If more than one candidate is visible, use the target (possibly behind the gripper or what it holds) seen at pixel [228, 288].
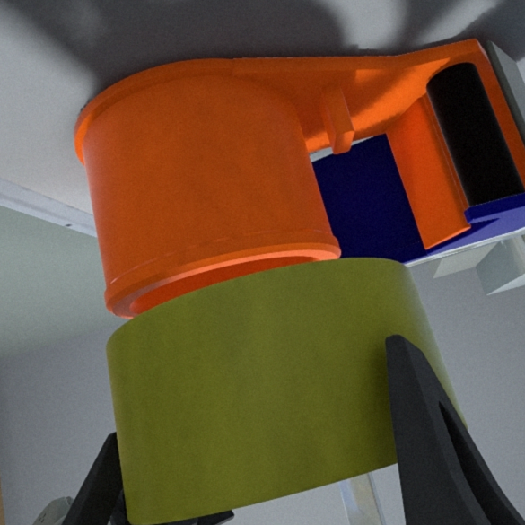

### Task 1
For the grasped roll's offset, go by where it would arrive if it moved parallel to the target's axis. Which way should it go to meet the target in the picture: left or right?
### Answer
Left
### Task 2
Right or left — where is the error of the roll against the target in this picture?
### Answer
Right
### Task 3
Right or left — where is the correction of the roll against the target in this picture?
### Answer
Left
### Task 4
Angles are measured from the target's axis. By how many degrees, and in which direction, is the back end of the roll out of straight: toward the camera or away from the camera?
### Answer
6.2°, toward the camera
